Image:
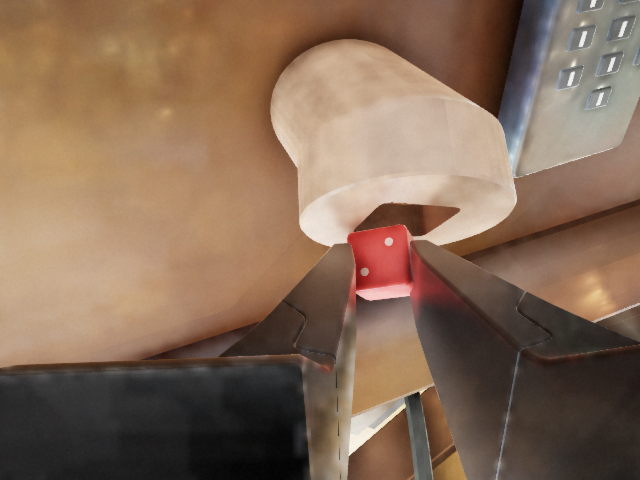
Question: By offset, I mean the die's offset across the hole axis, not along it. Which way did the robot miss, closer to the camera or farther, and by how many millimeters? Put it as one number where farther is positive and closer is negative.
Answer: +6 mm

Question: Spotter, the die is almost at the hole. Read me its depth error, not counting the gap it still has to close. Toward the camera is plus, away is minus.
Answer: -6 mm

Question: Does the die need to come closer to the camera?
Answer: Yes.

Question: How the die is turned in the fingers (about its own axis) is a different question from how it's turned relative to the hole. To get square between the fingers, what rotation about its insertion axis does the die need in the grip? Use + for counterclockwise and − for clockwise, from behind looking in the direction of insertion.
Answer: -19°

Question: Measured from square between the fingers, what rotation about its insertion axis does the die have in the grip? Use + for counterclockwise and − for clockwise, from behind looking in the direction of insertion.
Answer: 19°

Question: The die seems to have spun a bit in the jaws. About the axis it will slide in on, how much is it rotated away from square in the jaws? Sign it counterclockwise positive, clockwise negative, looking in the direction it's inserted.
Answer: 19°

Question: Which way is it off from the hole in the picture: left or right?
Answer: Left

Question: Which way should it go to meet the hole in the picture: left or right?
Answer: Right
